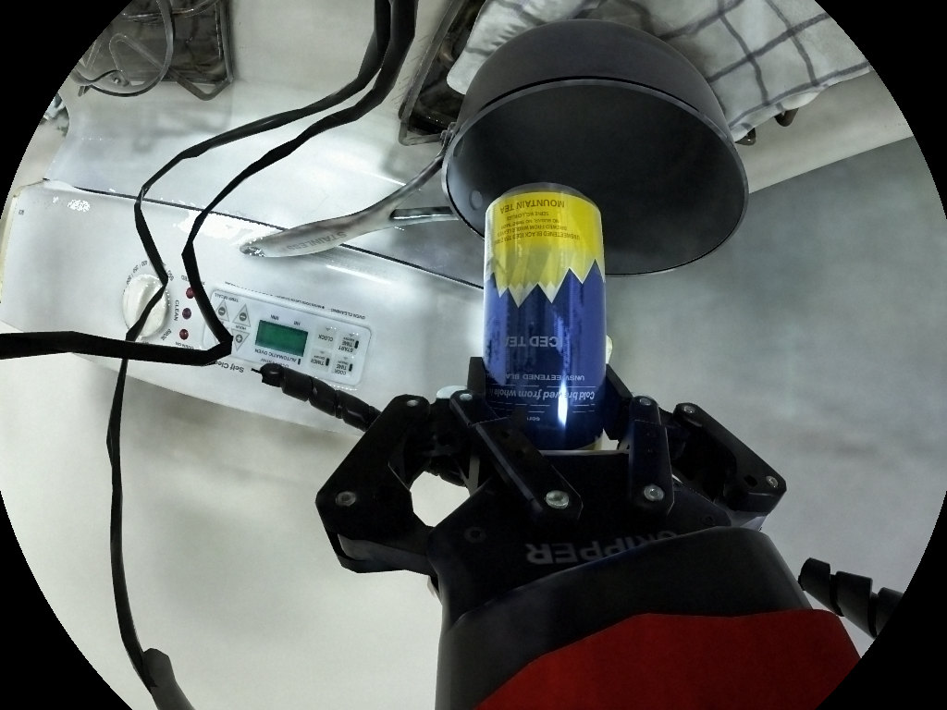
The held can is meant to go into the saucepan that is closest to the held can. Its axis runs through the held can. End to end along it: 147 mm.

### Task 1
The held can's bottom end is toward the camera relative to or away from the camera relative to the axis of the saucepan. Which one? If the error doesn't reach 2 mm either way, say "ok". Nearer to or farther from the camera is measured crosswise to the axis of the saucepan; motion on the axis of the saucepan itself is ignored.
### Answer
toward
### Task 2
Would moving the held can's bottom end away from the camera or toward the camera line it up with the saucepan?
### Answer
away
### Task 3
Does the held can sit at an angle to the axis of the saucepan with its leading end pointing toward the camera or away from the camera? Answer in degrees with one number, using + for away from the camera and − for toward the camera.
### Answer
-10
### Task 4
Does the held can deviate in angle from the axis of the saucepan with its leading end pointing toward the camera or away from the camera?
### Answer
toward
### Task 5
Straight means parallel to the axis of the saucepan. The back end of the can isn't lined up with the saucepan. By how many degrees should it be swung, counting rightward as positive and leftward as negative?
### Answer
-6°
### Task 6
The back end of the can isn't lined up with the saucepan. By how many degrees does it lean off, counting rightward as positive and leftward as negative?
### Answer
+6°
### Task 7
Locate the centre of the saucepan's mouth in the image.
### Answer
(597, 208)
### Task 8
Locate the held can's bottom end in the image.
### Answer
(542, 205)
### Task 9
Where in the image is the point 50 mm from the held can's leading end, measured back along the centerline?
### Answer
(544, 300)
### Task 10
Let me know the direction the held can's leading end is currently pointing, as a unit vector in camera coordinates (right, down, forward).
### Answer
[0.03, -1.00, 0.04]
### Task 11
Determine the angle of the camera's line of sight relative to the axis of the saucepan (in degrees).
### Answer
53 deg
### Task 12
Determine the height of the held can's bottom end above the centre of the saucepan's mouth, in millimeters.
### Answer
8 mm
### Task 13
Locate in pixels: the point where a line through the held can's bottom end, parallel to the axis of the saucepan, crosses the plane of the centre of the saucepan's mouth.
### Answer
(543, 193)
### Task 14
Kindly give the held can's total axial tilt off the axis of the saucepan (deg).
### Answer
11 deg
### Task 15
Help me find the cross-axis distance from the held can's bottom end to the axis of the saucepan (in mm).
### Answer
30 mm
